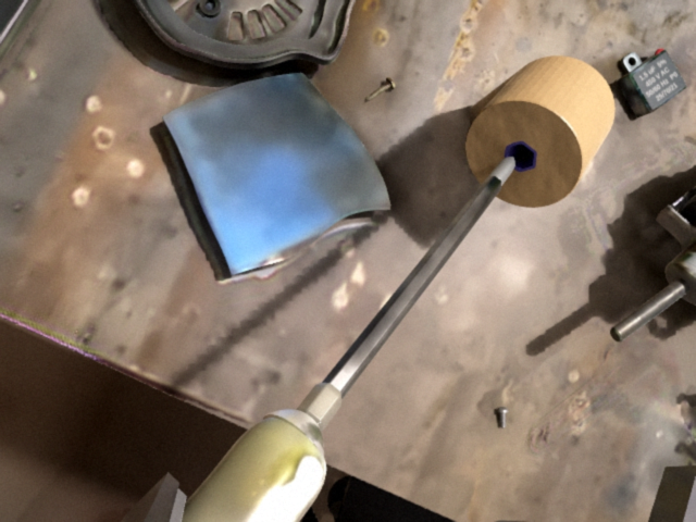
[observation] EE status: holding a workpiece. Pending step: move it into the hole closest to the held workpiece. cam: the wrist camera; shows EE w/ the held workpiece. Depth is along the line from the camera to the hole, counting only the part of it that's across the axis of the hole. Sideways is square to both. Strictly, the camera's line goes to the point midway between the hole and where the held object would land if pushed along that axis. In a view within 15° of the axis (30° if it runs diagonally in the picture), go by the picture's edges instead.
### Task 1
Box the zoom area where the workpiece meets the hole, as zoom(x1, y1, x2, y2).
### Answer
zoom(450, 100, 560, 210)
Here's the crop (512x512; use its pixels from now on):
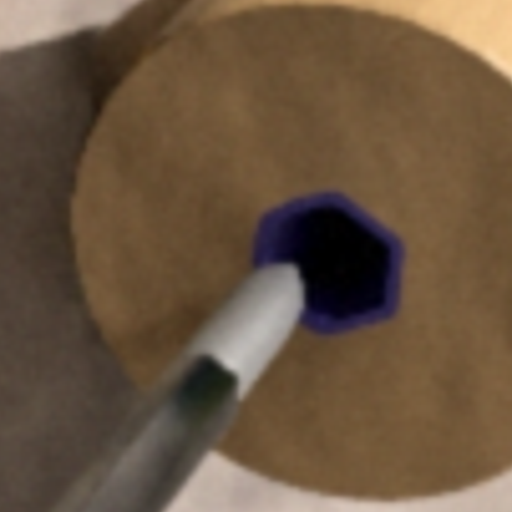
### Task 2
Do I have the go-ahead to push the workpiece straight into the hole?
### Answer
Not yet. Shift the workpiece 2.2 mm right and 2.6 mm closer to the camera. Then guide it straight in.
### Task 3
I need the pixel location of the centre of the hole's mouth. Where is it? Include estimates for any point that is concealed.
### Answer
[328, 264]
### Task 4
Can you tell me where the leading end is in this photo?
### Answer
[291, 270]
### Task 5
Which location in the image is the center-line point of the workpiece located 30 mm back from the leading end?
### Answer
[154, 446]
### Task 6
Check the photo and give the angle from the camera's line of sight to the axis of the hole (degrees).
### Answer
35.1°
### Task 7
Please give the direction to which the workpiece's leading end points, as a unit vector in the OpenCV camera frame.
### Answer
[0.54, -0.58, 0.61]
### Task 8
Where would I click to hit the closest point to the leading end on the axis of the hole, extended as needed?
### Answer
[328, 265]
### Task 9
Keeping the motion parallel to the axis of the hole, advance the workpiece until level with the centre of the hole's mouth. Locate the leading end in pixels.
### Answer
[292, 270]
